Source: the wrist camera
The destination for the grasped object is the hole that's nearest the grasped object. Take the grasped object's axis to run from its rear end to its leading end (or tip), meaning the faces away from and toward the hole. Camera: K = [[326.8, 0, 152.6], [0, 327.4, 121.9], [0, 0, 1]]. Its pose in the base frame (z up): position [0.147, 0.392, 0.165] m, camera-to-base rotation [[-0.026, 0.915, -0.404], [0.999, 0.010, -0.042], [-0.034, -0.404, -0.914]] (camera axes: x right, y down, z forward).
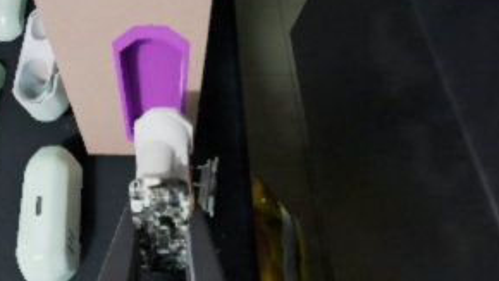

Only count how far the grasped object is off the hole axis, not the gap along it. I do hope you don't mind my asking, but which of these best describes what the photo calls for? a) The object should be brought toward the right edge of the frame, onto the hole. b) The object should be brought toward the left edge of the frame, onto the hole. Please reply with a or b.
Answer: b
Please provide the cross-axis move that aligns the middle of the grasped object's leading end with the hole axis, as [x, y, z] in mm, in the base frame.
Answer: [-0.1, -4.9, 0.4]
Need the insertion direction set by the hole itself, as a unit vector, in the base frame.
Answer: [-0.97, 0.00, -0.23]
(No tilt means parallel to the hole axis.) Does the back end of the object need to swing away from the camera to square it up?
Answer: Yes
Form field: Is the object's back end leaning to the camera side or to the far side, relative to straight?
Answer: The back end leans 15.6° to the camera side.
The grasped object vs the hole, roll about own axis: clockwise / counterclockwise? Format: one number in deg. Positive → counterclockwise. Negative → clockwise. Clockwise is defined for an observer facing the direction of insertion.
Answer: 1.0
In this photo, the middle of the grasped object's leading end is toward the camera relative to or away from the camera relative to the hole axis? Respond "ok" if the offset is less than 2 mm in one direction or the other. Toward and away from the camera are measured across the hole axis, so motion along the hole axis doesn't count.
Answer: ok
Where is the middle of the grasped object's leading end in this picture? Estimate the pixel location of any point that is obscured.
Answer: (164, 174)
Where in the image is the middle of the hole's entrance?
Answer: (153, 99)
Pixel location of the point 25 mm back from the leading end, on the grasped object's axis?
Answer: (163, 240)
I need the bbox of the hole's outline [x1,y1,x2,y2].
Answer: [120, 38, 183, 142]
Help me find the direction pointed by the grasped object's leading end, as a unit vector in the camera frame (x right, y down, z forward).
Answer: [0.04, -0.61, 0.80]
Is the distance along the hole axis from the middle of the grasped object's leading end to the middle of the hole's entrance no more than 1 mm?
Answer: no
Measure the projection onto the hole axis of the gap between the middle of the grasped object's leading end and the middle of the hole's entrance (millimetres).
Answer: 33.2 mm
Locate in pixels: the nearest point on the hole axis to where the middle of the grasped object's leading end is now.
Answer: (150, 173)
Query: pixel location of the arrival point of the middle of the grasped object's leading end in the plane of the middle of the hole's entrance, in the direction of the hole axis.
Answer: (165, 100)
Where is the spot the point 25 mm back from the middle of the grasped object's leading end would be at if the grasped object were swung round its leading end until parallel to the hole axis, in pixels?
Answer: (163, 251)
